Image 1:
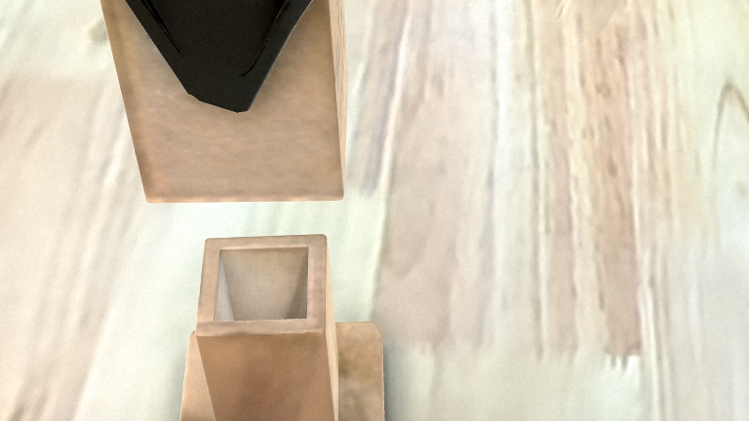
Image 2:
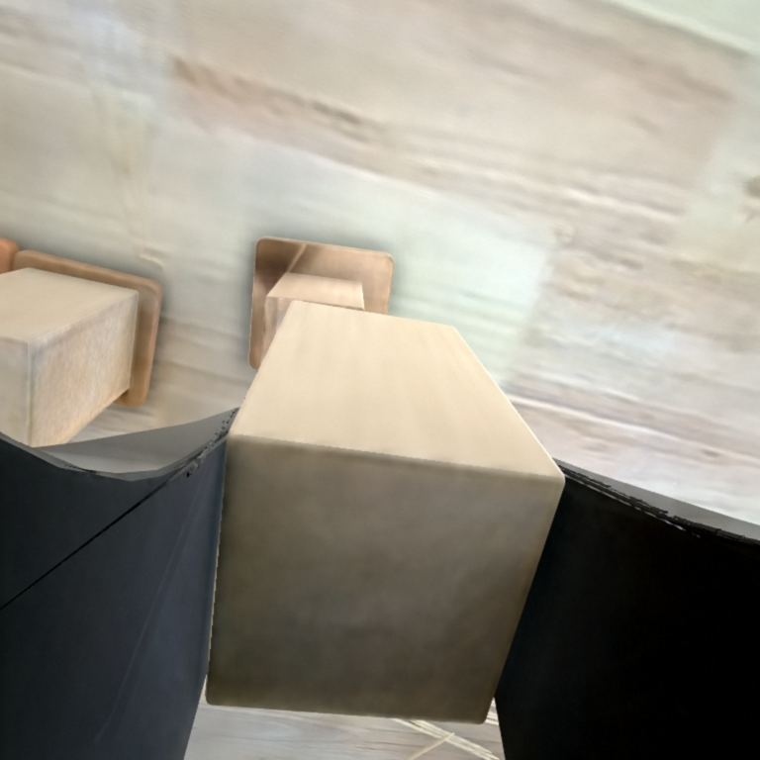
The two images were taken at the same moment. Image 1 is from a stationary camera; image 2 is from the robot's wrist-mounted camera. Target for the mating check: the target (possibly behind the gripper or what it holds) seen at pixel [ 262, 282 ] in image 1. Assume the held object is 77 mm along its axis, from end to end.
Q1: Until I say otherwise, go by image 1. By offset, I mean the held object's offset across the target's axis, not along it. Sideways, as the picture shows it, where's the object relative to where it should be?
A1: Too far right
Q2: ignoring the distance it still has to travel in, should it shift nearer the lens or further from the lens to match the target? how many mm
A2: nearer the lens, 15.7 mm
